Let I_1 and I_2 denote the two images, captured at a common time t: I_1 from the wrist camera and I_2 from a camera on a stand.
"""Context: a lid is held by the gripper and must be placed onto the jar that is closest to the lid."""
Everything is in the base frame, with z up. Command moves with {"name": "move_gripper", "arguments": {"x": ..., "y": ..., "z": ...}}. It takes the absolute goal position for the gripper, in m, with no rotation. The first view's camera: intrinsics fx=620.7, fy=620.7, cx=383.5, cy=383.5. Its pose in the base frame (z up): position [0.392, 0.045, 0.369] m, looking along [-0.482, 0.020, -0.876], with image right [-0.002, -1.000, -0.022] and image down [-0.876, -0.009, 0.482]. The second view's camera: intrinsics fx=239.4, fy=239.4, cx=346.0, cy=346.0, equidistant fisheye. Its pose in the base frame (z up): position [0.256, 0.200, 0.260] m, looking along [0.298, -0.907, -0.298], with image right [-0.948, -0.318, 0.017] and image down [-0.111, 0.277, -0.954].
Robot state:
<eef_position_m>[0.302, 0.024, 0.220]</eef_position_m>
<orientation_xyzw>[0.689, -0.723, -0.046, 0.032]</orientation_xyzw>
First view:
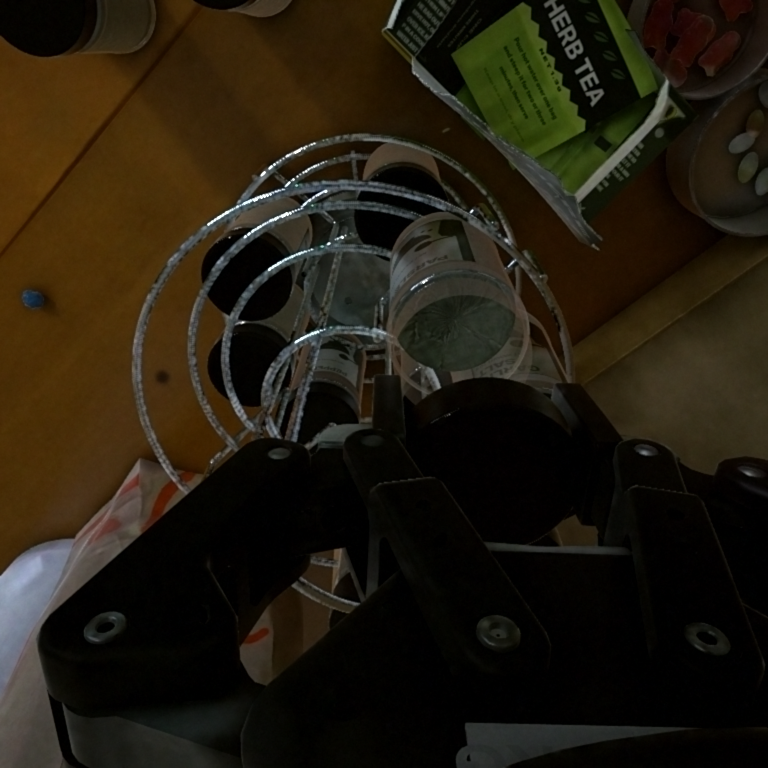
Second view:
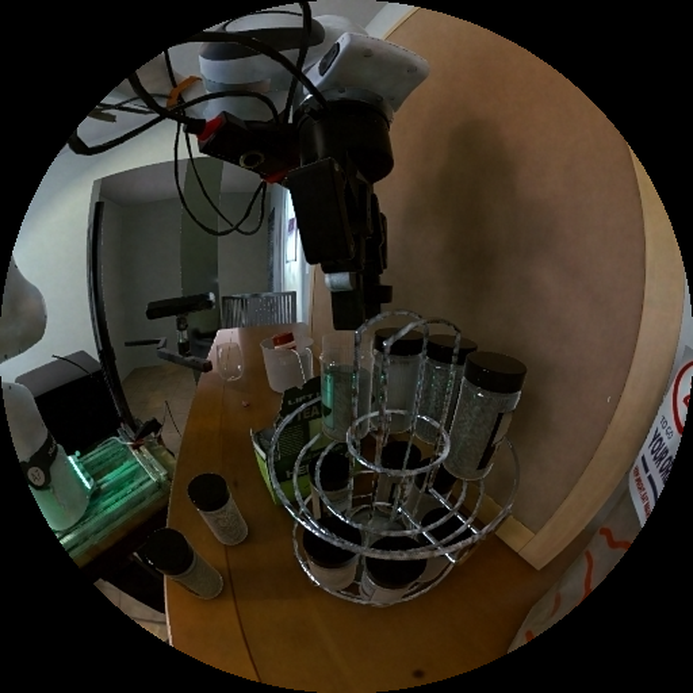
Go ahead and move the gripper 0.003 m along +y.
{"name": "move_gripper", "arguments": {"x": 0.302, "y": 0.027, "z": 0.220}}
